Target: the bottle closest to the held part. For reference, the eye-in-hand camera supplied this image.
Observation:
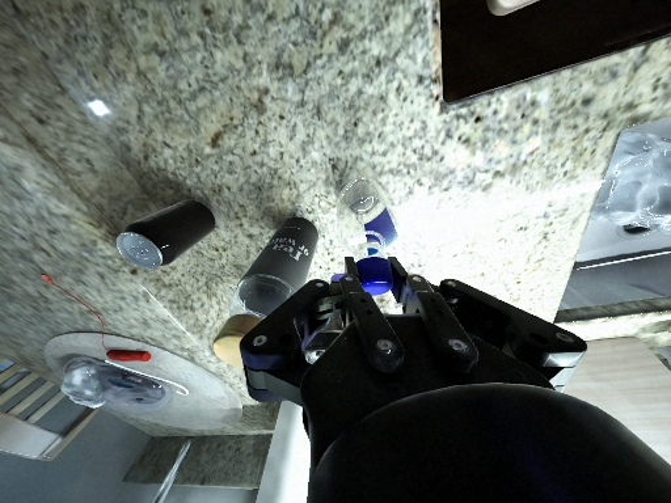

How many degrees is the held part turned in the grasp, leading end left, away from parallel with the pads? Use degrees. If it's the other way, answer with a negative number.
0
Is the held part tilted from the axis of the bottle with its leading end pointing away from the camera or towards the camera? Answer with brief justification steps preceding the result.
Leading end at (371, 266)
10 mm back along its center line: (372, 277)
If it were straight, that would be at (372, 274)
The difference has a component of 4.2 px away from the camera
At about 1.03 px/mm, that's 4.2 / 1.03 = 4.1 mm
Its rear end leans asin(4.1 / 10) = 24° that way, so its leading end points towards the camera
So: Towards
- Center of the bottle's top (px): (370, 258)
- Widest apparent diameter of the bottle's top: 30 px
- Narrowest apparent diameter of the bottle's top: 24 px
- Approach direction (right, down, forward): [0.07, -0.52, 0.85]
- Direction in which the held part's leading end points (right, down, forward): [-0.01, -0.82, 0.57]
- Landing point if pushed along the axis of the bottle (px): (369, 256)
